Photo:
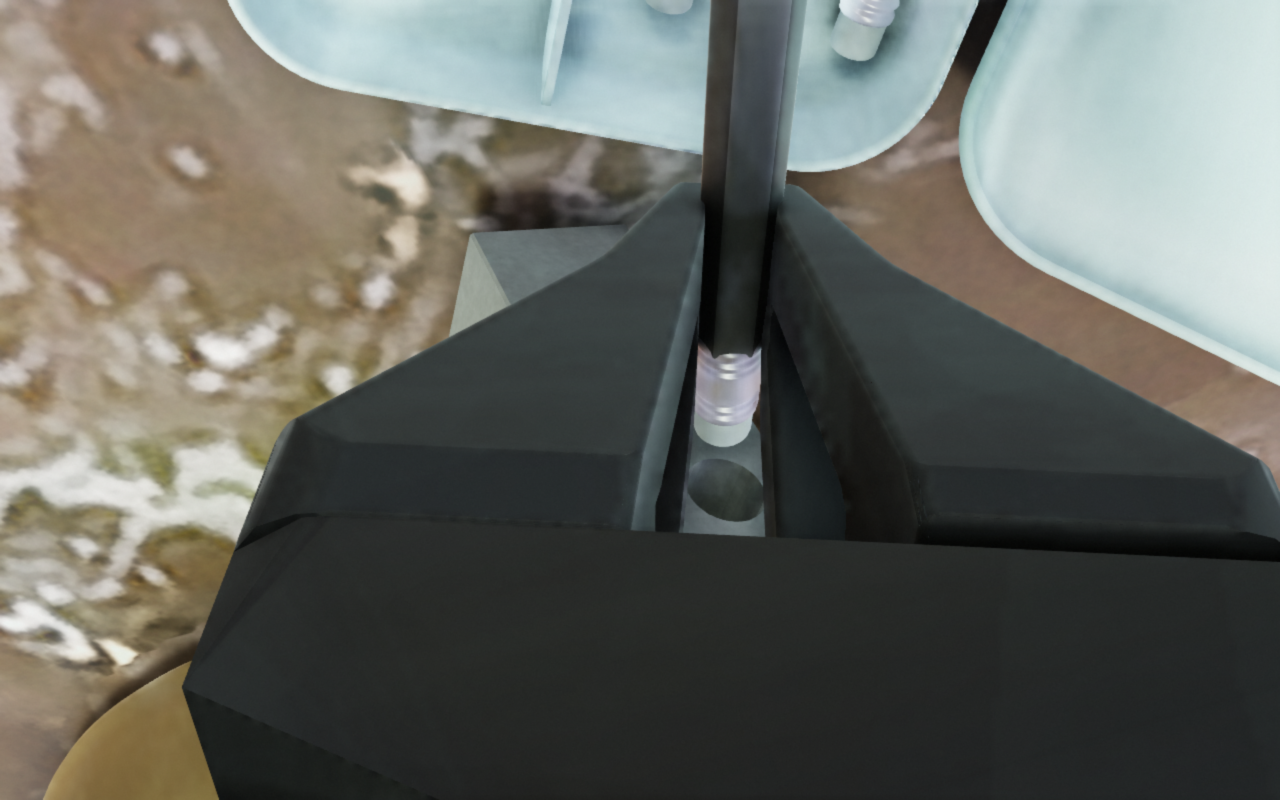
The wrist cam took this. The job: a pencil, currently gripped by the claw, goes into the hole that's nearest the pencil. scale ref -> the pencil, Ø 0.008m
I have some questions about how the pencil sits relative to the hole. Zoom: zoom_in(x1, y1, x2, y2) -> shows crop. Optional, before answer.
zoom_in(510, 230, 880, 600)
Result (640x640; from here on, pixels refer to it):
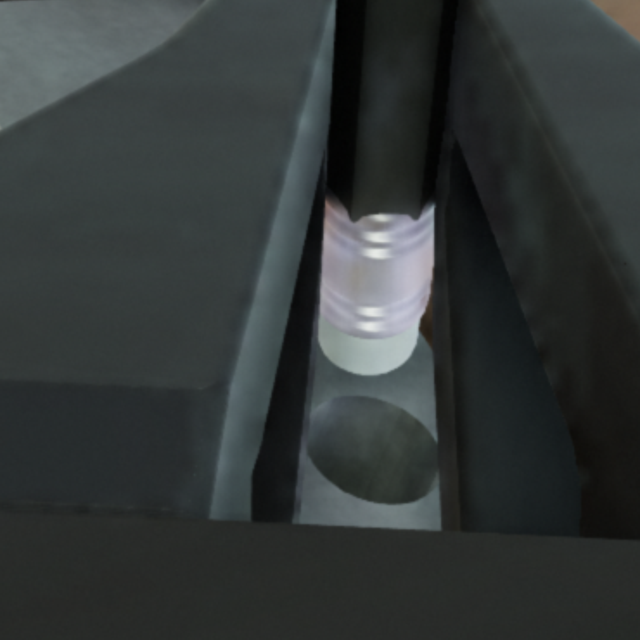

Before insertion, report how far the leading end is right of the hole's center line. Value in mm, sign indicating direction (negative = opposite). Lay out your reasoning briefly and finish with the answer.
Leading end at (366, 340), hole at (373, 448)
Gap along the axis ≈ 8.8 mm
Pushed straight in, it lands at (330, 424)
Its miss has a component of 48.7 px left
Scale that way ≈ 13.86 px/mm
Offset = 48.7 / 13.86 = 3.5 mm
Answer: -3.5

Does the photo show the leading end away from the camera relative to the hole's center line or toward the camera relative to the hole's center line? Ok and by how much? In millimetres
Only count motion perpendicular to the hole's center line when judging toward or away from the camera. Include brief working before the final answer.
Leading end at (366, 340), hole at (373, 448)
Gap along the axis ≈ 8.8 mm
Pushed straight in, it lands at (330, 424)
Its miss has a component of 5.1 px away from the camera
Scale that way ≈ 9.48 px/mm
Offset = 5.1 / 9.48 = 0.5 mm
Answer: 0.5 mm away

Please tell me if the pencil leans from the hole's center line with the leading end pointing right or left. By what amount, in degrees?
10° right

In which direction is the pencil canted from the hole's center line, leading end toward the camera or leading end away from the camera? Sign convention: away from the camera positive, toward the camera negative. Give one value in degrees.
+15
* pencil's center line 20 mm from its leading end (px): (382, 155)
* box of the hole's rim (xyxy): [302, 395, 443, 504]
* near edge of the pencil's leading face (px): (351, 379)
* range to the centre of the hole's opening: 16.0 cm
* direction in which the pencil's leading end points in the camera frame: [0.00, 0.59, 0.81]
